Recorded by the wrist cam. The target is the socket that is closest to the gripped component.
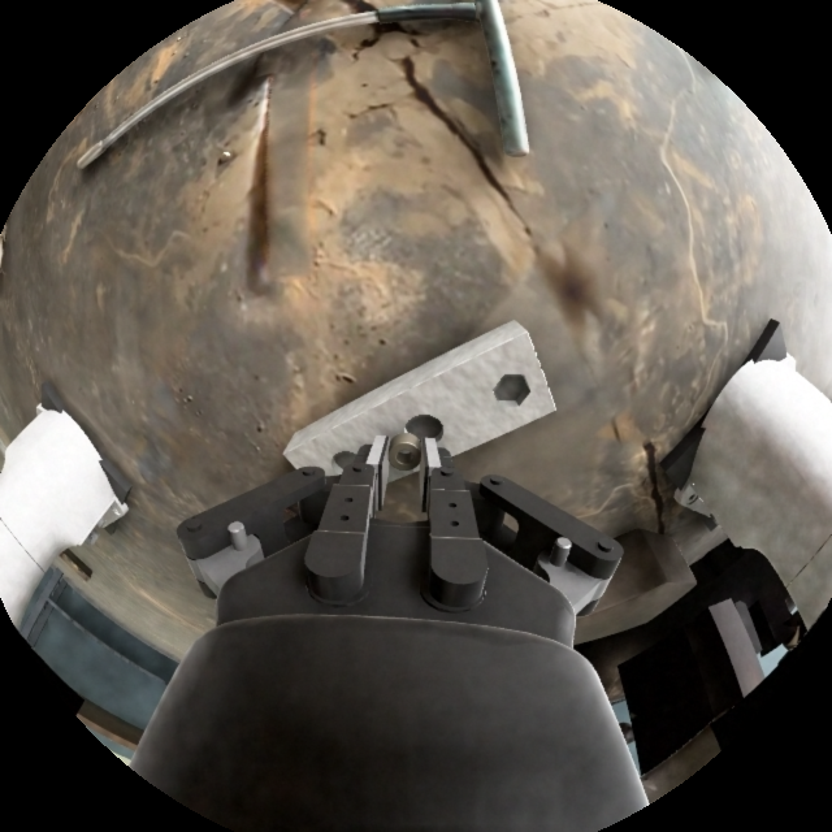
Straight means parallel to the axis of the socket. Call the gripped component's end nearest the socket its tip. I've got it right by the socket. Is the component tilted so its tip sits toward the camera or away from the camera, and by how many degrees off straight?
Tip away from the camera, 6°

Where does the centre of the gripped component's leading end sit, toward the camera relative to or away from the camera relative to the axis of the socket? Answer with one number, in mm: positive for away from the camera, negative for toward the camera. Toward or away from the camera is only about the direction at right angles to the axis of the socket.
7.1

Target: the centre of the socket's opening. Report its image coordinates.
[424, 431]

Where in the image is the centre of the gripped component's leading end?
[405, 446]

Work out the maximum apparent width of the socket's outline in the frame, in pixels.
39 px

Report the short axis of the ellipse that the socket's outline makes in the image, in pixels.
33 px

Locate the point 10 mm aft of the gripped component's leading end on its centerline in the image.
[404, 456]

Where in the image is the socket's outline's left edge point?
[404, 430]

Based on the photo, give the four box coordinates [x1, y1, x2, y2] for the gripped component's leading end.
[389, 432, 421, 460]

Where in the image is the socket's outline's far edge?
[422, 447]

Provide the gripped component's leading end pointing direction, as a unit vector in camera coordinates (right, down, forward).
[0.00, -0.41, 0.91]

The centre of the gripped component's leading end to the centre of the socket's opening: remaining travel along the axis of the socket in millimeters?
4.4 mm

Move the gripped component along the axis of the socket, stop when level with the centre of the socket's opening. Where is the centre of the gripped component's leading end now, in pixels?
[405, 441]

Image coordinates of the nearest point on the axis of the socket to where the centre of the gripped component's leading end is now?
[424, 436]
